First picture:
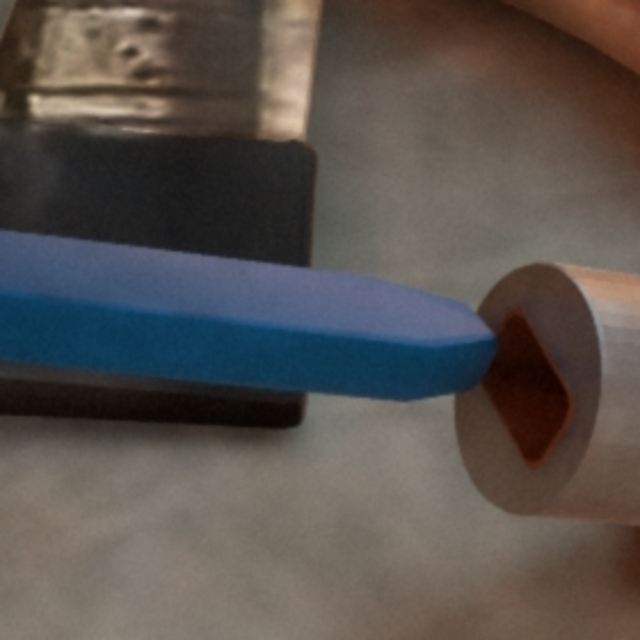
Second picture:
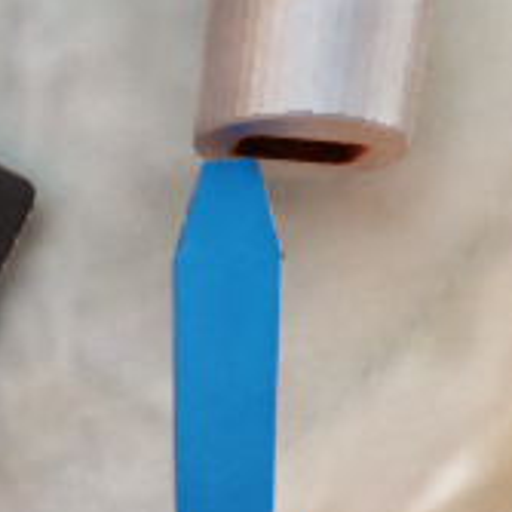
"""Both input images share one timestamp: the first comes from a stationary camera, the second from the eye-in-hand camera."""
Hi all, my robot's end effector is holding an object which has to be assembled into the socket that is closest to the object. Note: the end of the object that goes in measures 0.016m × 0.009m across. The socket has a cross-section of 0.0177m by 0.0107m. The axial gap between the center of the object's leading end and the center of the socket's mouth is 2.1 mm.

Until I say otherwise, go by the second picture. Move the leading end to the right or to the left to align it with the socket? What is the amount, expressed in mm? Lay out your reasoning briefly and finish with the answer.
Leading end at (227,165), socket at (298,150)
Gap along the axis ≈ 2.1 mm
Pushed straight in, it lands at (229,149)
Its miss has a component of 69.2 px to the left
Scale that way ≈ 7.07 px/mm
Offset = 69.2 / 7.07 = 9.8 mm
Answer: right, 9.8 mm

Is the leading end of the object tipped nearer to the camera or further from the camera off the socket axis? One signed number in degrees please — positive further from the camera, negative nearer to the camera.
3

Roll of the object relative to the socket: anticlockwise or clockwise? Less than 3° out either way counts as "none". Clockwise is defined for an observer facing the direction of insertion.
anticlockwise

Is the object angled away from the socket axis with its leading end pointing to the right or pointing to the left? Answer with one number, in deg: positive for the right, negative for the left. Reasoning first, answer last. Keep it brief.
Leading end at (227,165)
30 mm back along its center line: (225,382)
If it were straight, that would be at (202,383)
The difference has a component of 22.9 px to the right
At about 6.64 px/mm, that's 22.9 / 6.64 = 3.4 mm
Its tail end leans asin(3.4 / 30) = 7° that way, so its leading end points to the left
Answer: -7
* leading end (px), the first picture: (471,348)
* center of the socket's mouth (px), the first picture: (524,387)
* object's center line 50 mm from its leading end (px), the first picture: (124,309)
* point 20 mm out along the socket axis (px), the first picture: (381,371)
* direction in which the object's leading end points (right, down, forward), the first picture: [0.79, 0.07, 0.60]
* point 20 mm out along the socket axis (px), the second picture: (278,301)
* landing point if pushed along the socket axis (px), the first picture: (485,349)
